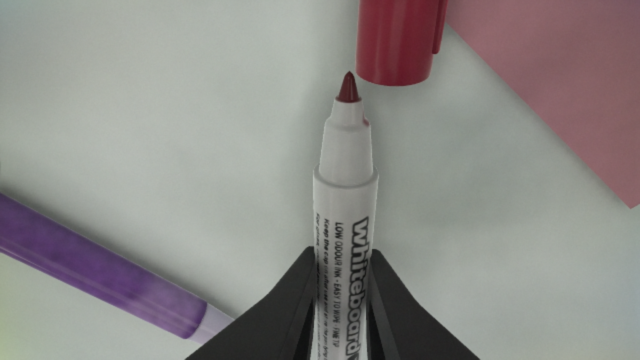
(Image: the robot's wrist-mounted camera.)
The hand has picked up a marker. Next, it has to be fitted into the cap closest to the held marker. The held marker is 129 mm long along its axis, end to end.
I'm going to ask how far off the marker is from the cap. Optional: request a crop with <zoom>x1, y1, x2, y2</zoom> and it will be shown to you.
<zoom>190, 0, 440, 250</zoom>
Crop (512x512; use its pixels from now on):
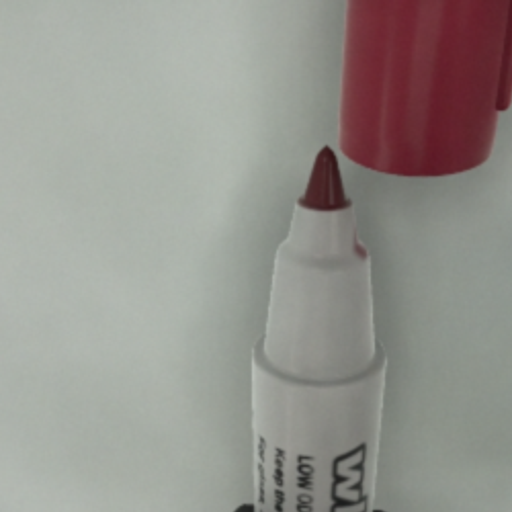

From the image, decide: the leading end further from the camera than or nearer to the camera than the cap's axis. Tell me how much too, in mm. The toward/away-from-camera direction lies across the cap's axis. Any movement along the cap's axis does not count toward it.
1 mm further

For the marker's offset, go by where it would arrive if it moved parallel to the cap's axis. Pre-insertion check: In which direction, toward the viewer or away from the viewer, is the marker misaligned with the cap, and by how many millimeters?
Away from the viewer, 1 mm

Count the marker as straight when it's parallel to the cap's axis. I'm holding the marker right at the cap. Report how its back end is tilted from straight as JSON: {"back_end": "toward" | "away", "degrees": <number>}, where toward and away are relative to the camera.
{"back_end": "toward", "degrees": 6}

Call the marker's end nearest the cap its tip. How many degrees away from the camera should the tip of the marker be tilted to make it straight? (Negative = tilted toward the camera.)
-6°
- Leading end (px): [326, 144]
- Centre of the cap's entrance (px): [414, 145]
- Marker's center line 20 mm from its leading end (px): [320, 313]
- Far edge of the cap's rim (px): [413, 121]
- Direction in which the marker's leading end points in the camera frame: [0.00, -0.85, -0.53]

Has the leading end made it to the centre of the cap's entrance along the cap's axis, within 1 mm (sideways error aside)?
Yes
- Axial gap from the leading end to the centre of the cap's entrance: 1 mm
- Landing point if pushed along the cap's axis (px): [326, 138]
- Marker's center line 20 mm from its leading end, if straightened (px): [321, 305]
